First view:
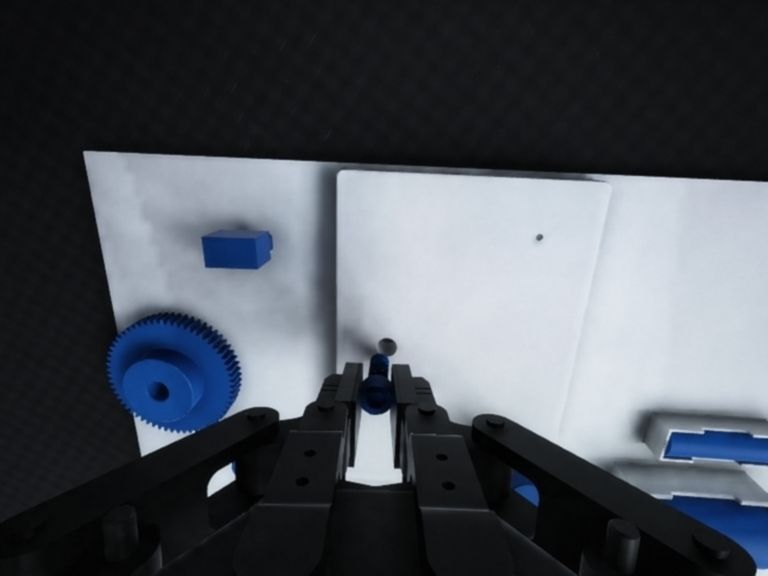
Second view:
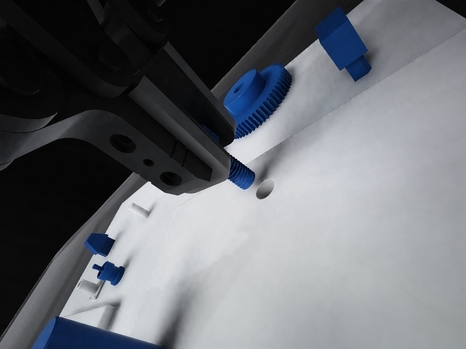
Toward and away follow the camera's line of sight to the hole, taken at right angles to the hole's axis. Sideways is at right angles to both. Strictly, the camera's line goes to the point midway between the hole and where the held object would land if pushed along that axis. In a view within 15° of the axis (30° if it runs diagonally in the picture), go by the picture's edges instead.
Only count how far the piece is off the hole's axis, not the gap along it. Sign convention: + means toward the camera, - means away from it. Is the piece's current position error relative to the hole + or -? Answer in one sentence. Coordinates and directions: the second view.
The error is -.
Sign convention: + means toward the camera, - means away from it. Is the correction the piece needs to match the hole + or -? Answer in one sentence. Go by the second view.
The correction is +.
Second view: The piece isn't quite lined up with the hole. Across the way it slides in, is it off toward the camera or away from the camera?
away
